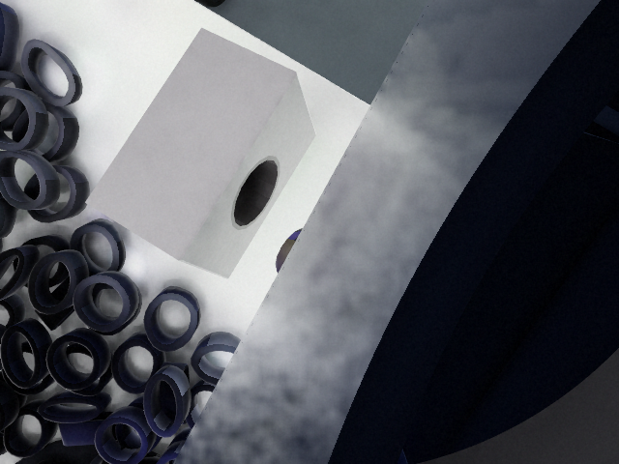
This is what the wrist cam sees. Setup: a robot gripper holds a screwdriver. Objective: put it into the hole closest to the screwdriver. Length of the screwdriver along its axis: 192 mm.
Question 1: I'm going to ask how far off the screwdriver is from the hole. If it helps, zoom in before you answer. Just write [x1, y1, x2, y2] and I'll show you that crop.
[130, 130, 330, 330]
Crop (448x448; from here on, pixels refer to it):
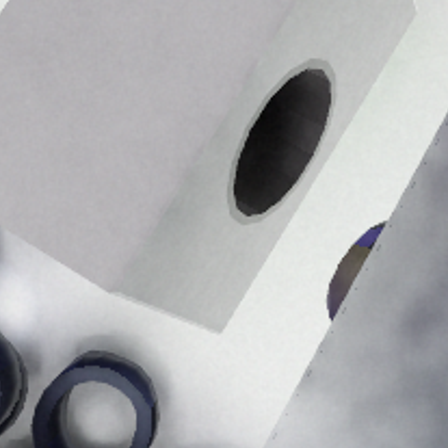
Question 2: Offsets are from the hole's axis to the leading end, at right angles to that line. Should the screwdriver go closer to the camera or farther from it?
Closer
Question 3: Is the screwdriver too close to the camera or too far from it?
Too far
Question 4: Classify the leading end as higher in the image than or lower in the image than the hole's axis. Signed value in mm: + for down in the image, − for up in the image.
12
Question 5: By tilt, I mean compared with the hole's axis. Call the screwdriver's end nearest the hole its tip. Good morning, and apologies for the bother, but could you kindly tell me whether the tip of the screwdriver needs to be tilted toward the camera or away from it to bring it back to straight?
Toward
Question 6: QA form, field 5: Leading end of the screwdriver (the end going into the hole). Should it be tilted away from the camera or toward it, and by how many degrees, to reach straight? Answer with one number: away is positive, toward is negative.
-7.0°
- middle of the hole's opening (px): (284, 143)
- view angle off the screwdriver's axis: 68.6 degrees
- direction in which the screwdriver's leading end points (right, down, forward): [-0.80, -0.48, 0.35]
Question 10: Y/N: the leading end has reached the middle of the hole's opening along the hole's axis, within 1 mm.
no
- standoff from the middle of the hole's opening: 22 mm
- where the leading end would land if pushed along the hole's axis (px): (257, 208)
